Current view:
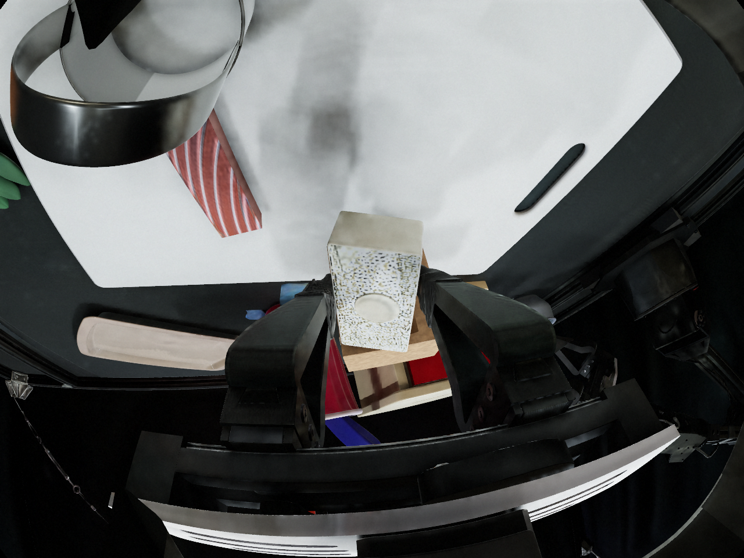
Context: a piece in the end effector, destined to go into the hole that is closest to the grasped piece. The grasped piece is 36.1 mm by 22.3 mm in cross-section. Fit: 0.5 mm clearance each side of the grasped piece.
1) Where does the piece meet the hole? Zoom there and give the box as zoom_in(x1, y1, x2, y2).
zoom_in(240, 180, 500, 440)
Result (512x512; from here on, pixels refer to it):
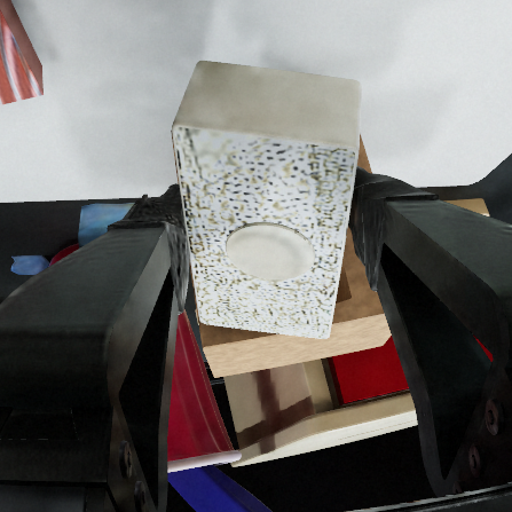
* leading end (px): [269, 300]
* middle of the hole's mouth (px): [285, 276]
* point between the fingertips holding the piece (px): [264, 185]
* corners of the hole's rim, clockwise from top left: [220, 252], [335, 232], [352, 300], [232, 322]
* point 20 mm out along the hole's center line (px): [288, 252]
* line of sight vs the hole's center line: 20 degrees
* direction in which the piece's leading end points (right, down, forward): [0.01, 0.68, 0.73]
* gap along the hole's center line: 11.2 mm
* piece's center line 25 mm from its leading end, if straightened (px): [270, 270]
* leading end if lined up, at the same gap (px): [287, 263]
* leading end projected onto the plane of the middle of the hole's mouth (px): [268, 311]
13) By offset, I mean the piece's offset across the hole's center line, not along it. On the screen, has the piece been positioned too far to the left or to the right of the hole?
It has been positioned too far to the left.
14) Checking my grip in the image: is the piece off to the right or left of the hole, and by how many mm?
Left, 4.3 mm
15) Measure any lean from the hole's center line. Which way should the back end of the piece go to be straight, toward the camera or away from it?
Toward the camera, by 16°.
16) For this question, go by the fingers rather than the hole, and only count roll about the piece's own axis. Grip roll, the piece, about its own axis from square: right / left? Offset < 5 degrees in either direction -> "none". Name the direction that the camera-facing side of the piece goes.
left
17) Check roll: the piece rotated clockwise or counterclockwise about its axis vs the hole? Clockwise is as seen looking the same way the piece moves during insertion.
clockwise
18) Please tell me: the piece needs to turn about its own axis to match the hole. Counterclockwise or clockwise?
counterclockwise
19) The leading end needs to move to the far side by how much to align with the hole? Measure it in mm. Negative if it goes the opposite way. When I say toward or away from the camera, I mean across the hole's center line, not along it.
11.5
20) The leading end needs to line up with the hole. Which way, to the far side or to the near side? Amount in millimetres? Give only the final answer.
11.5 mm to the far side
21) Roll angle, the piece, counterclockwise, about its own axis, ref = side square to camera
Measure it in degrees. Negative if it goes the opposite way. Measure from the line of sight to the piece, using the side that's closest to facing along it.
-8
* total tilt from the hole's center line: 16 degrees
